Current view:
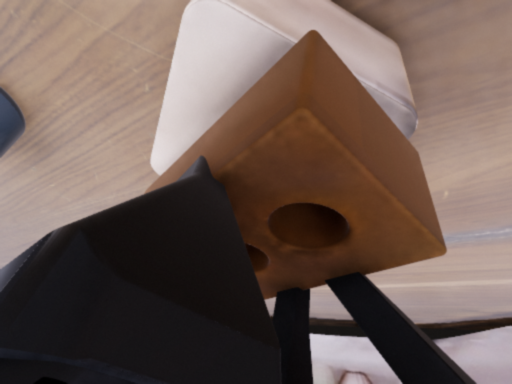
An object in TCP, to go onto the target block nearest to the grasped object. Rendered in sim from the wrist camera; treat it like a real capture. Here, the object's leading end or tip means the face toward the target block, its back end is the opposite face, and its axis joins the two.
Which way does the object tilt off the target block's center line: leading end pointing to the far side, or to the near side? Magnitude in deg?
4 degrees to the far side
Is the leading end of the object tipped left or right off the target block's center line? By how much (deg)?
1 degree right
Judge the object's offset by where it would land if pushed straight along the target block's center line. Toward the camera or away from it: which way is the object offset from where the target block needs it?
Toward
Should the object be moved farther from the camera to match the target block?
Yes
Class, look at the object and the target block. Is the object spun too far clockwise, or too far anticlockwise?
clockwise
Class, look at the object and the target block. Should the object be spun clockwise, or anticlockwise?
anticlockwise
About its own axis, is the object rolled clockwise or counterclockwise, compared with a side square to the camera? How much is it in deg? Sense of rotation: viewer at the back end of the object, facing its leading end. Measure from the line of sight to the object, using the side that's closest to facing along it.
33 degrees clockwise
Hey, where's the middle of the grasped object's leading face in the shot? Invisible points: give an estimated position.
[258, 175]
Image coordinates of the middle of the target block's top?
[260, 152]
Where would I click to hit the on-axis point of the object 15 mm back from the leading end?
[251, 203]
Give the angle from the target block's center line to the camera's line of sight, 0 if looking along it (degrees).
45
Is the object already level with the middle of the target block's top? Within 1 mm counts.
no
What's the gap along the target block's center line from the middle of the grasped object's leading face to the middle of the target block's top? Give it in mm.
17.3 mm
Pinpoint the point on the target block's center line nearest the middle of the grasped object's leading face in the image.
[254, 181]
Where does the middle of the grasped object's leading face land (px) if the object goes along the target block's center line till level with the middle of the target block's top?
[264, 145]
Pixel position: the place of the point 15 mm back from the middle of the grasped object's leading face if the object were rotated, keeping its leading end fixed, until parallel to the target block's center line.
[251, 205]
